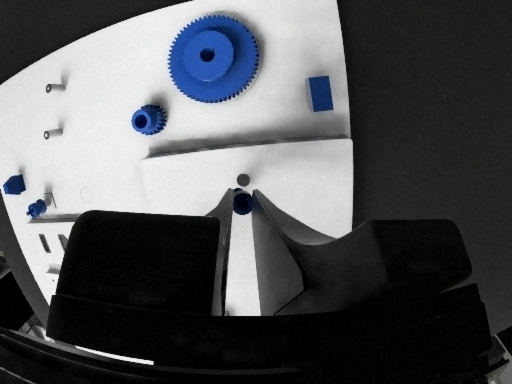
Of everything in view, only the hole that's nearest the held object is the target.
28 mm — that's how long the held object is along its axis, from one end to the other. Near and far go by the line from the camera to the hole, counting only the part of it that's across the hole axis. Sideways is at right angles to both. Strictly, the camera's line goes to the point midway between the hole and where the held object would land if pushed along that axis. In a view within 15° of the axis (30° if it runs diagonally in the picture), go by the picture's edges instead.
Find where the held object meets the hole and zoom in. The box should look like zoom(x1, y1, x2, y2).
zoom(170, 140, 270, 240)
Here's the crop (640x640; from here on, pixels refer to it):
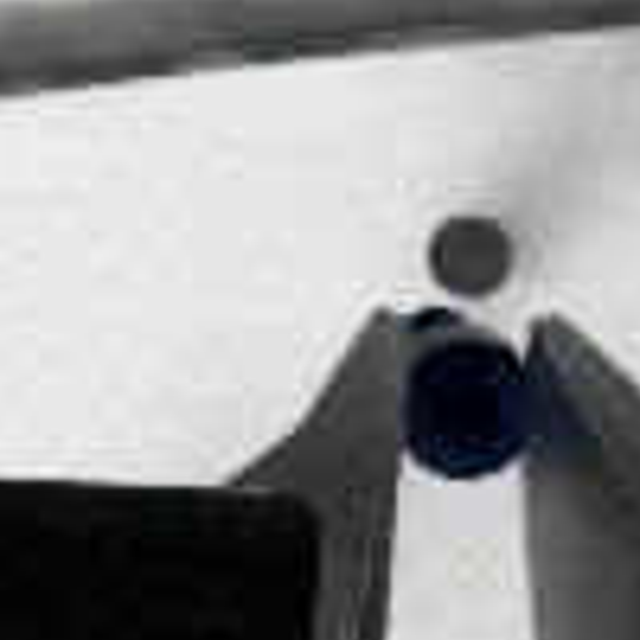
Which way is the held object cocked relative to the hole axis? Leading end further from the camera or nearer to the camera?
further
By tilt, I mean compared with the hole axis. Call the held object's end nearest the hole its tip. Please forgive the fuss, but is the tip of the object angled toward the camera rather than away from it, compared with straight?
No
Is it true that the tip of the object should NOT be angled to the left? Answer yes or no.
yes
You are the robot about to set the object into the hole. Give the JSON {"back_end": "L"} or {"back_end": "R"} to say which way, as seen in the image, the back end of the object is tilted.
{"back_end": "R"}
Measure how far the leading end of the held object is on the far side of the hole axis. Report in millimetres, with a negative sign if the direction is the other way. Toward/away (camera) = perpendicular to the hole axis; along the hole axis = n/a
7.9
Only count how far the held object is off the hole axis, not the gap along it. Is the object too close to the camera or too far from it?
Too far
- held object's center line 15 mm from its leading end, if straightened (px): [414, 396]
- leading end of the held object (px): [434, 344]
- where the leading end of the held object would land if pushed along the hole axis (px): [443, 321]
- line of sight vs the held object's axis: 13°
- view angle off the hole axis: 17°
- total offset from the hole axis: 7.9 mm
